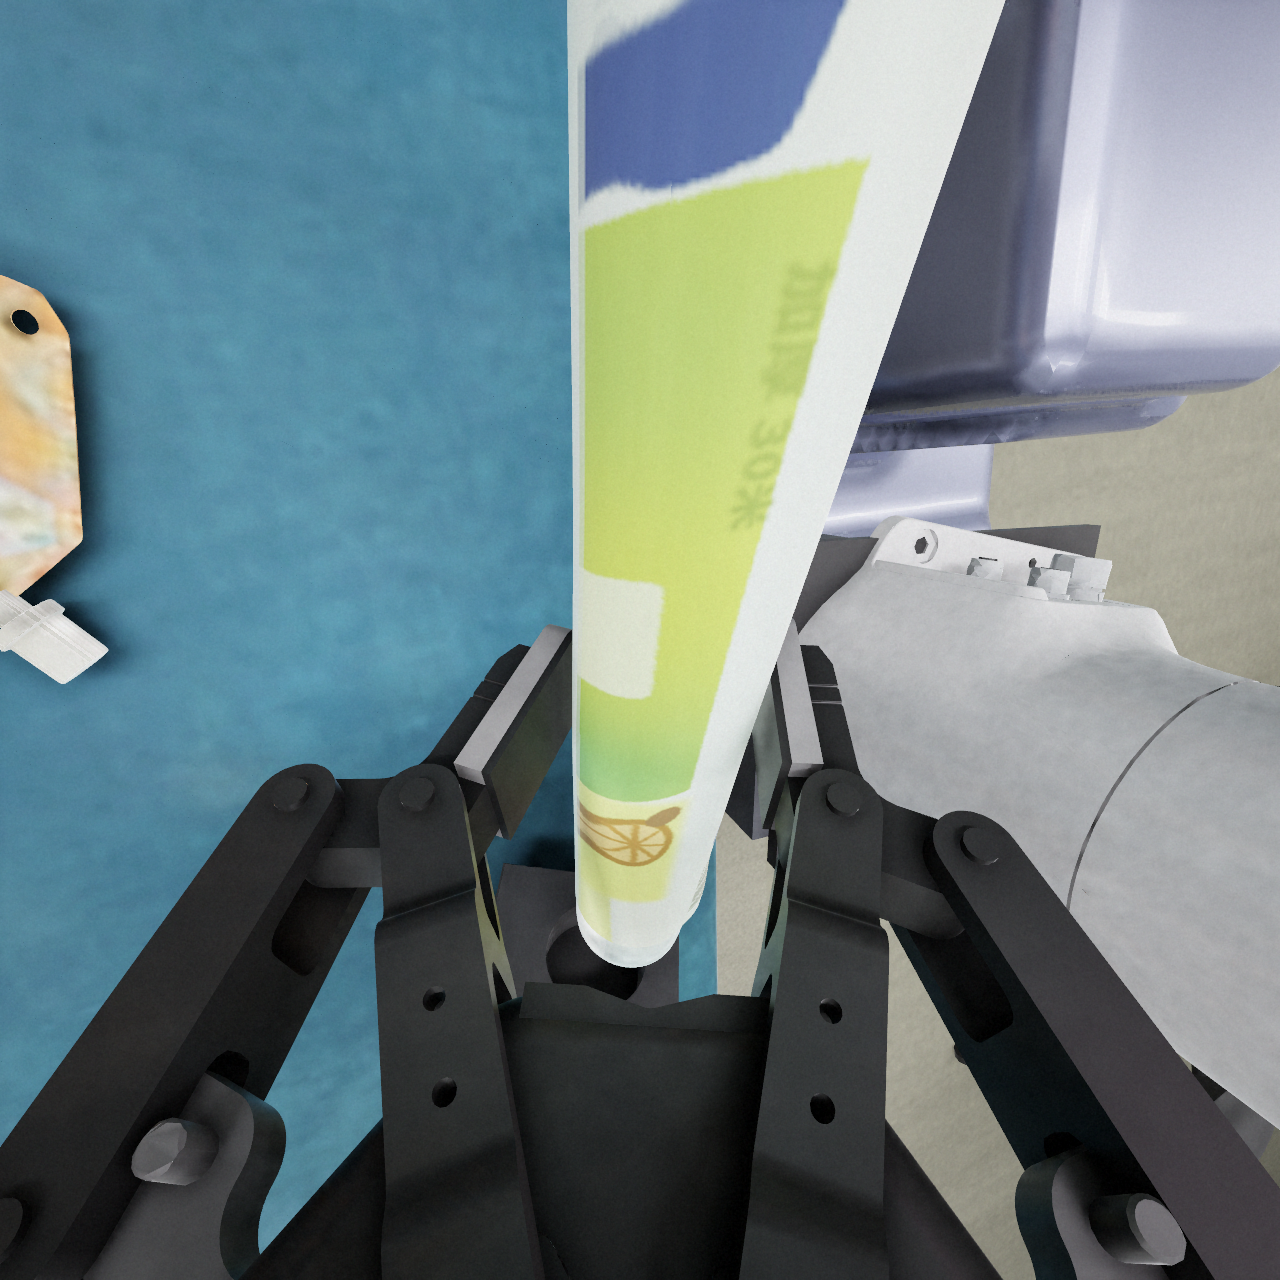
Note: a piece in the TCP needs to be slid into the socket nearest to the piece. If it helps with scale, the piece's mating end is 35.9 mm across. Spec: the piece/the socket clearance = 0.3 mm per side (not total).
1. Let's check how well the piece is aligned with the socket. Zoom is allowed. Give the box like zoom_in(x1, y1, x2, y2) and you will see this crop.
zoom_in(340, 570, 870, 1100)
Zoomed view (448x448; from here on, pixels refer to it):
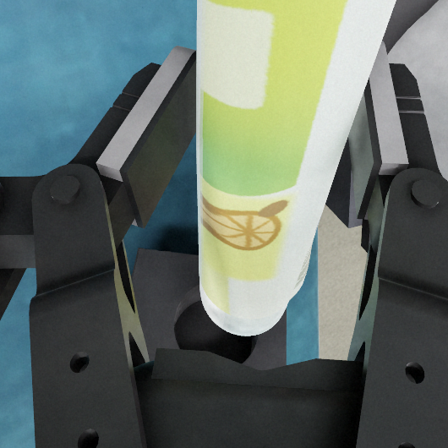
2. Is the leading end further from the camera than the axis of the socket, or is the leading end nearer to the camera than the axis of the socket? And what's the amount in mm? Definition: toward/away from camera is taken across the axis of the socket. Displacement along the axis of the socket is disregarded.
further, 6.1 mm
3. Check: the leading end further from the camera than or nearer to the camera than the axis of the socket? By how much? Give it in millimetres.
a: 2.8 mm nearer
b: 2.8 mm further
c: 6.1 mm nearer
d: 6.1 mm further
d
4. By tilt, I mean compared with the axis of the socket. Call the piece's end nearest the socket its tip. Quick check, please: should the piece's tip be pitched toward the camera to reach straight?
Yes
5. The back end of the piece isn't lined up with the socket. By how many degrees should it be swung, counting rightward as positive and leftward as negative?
+4°
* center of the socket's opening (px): x=217, y=323
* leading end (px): x=244, y=289
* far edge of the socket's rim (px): x=230, y=282
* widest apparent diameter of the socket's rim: 92 px
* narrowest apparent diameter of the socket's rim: 85 px
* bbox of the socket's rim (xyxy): [174, 280, 258, 371]
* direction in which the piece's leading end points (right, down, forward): [-0.07, 0.70, 0.71]
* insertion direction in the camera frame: [-0.16, 0.72, 0.67]
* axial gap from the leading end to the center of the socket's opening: 26.7 mm
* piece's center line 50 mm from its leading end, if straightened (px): x=266, y=226
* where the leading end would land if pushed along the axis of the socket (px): x=235, y=314
